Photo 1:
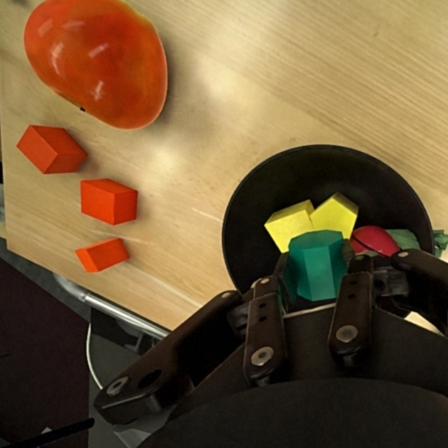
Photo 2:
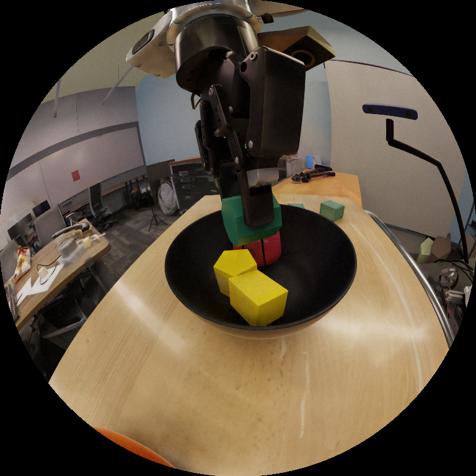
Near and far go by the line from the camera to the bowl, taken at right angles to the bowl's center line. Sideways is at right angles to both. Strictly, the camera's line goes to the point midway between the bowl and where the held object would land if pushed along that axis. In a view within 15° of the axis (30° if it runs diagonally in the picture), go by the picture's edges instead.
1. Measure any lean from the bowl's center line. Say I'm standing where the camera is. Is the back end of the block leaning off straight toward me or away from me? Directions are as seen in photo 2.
Away
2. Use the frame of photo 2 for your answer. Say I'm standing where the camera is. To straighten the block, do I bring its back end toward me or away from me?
Toward
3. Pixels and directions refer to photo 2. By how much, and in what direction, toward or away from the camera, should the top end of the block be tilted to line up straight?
10° toward the camera
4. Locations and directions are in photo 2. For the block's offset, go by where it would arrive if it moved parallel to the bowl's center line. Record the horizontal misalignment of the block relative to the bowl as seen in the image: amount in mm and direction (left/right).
6.1 mm left
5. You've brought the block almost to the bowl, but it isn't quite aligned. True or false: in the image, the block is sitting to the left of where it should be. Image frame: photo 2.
True
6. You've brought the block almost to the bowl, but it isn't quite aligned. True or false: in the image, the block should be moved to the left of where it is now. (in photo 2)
False
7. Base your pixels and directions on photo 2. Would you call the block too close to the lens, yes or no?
Yes
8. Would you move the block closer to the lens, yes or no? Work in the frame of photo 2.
No
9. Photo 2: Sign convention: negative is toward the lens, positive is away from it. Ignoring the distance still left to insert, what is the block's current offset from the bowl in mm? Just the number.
-3.8
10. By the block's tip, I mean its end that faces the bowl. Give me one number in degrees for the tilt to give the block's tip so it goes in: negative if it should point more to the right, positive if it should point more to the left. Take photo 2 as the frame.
+4°
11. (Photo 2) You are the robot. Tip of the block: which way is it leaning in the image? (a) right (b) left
a
